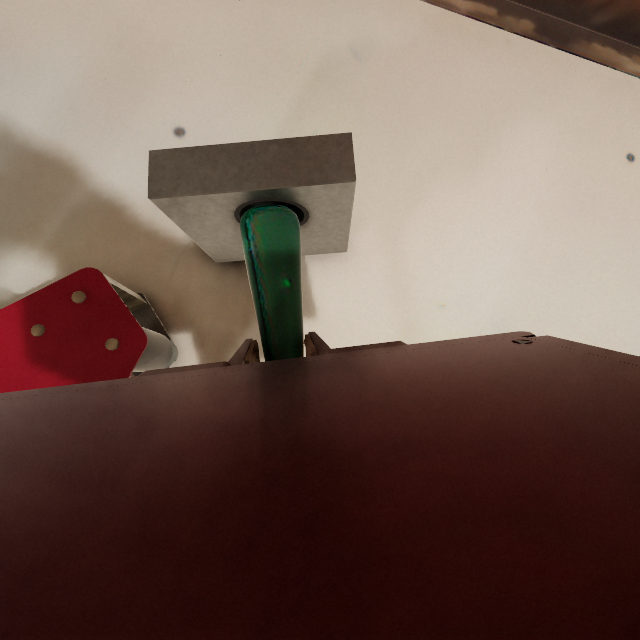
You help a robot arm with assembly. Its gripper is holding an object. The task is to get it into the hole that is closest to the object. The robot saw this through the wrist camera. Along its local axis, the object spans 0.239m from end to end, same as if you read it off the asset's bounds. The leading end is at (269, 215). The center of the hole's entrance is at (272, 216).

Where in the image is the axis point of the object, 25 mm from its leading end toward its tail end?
(273, 259)

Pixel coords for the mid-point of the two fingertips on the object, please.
(283, 357)

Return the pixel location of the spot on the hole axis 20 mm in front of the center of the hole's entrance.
(274, 251)

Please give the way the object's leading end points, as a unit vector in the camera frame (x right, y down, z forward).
[-0.13, -0.98, 0.16]

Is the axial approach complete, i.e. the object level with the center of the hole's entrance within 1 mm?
yes

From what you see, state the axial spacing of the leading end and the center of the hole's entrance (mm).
0.4

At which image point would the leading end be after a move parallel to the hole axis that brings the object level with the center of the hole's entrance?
(269, 214)

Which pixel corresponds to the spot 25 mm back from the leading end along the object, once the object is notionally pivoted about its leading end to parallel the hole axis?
(271, 259)

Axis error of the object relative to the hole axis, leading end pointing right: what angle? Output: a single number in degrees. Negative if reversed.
-3

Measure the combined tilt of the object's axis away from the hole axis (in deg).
3
